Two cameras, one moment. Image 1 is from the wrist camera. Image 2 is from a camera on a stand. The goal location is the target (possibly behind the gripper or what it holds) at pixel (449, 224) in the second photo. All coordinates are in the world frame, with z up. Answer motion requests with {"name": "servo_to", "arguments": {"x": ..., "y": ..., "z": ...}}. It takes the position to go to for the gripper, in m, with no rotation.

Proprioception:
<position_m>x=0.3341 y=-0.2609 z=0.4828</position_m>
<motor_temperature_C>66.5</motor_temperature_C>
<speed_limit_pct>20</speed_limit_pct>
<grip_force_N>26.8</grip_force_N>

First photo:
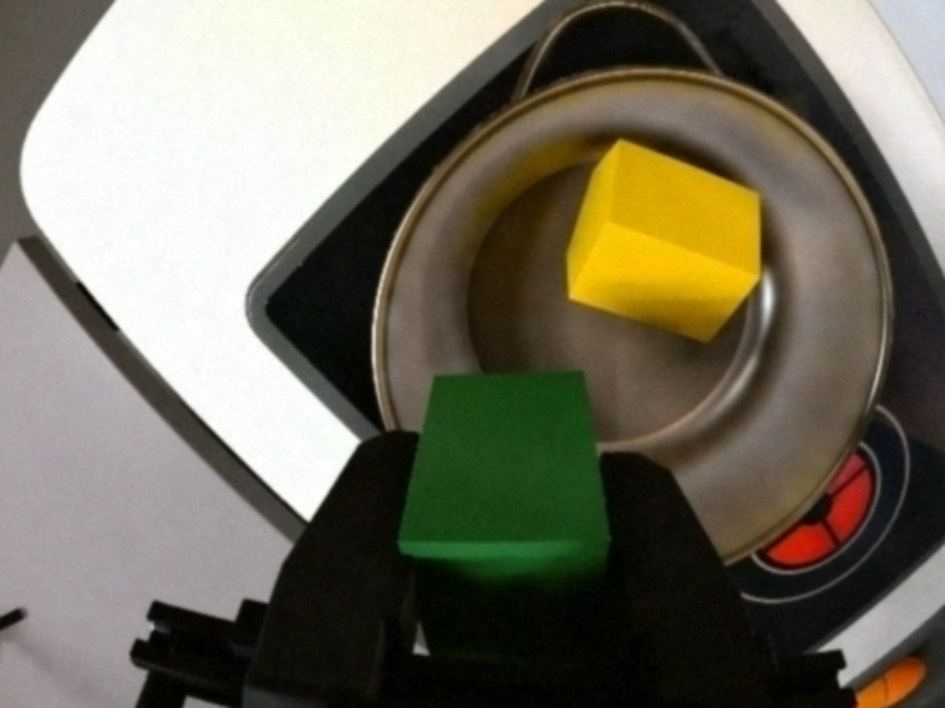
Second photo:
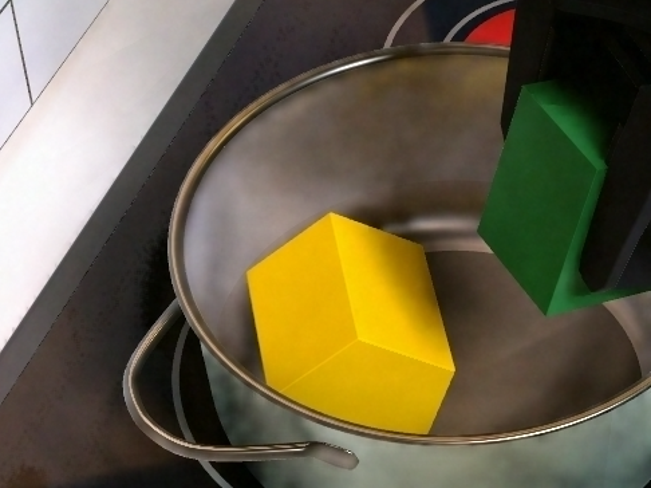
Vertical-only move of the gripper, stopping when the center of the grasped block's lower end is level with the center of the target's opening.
{"name": "servo_to", "arguments": {"x": 0.3341, "y": -0.2609, "z": 0.4711}}
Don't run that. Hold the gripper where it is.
{"name": "servo_to", "arguments": {"x": 0.3341, "y": -0.2609, "z": 0.4828}}
